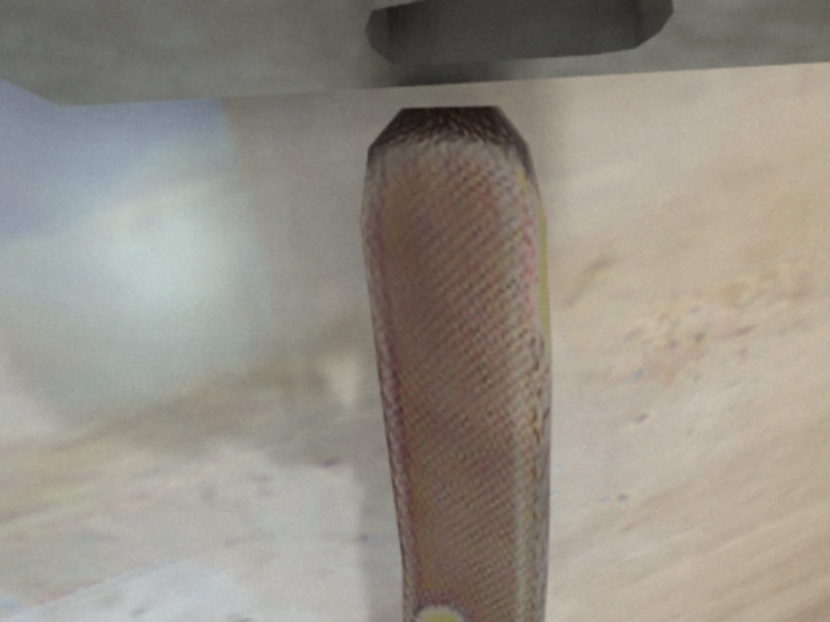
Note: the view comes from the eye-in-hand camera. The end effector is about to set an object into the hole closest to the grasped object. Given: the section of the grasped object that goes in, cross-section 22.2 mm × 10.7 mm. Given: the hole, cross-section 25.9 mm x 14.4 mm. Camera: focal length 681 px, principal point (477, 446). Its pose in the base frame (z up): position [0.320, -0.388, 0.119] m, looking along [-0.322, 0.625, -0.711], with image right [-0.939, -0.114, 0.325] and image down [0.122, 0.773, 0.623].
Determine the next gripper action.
Tilt the object's tail end 13.5° nearer to the camera, pivoting on its leading end. Roll it 11.7° clockwise, as seen from its tail end. Move the object 6.9 mm to the right and 14.9 mm nearer to the camera. Then slide it straight in.
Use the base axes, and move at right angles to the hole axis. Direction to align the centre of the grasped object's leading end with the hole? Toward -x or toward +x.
-x
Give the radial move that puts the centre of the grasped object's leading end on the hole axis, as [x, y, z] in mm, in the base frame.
[-1.1, -7.8, 14.4]
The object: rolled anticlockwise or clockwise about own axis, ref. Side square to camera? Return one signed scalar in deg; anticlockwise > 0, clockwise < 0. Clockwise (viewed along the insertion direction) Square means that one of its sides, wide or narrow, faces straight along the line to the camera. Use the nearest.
+12.9
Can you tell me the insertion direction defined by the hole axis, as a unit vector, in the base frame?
[0.00, -0.88, -0.48]
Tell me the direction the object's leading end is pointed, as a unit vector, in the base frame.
[0.05, -0.96, -0.26]
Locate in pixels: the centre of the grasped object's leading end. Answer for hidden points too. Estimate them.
(449, 107)
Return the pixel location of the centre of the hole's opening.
(517, 31)
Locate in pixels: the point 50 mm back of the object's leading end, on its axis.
(464, 503)
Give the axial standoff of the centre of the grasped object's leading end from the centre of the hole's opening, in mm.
1.9 mm
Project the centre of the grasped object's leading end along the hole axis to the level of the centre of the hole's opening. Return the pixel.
(448, 88)
